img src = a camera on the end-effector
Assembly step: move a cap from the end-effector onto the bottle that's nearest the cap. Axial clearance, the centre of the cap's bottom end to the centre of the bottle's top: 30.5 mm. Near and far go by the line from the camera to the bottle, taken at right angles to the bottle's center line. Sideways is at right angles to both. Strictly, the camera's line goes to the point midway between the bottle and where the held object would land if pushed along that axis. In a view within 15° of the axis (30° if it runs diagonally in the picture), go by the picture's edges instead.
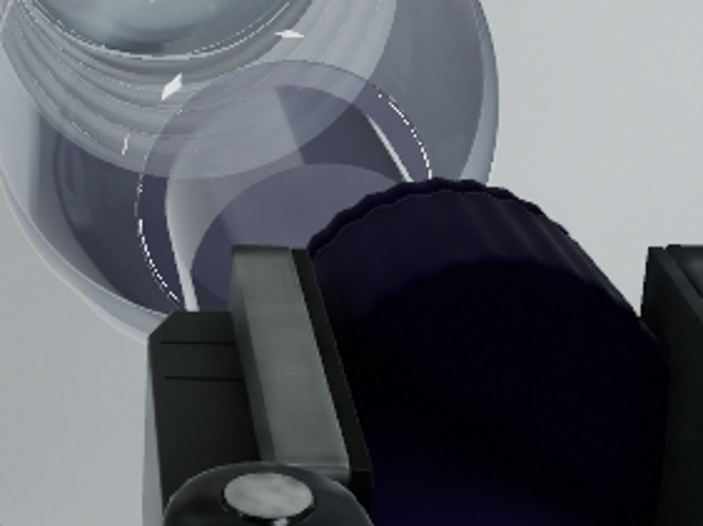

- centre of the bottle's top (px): (287, 208)
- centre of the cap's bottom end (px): (436, 338)
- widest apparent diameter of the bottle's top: 305 px
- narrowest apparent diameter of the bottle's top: 284 px
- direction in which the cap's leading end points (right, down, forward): [-0.06, -0.15, 0.99]
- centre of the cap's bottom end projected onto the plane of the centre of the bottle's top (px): (375, 222)
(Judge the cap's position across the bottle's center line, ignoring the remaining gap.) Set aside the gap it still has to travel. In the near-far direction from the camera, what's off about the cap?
It's too far from the camera.
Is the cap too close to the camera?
No.
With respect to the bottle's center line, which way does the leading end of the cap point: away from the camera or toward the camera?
away
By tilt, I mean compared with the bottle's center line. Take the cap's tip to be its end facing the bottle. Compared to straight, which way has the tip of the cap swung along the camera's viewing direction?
Away from the camera
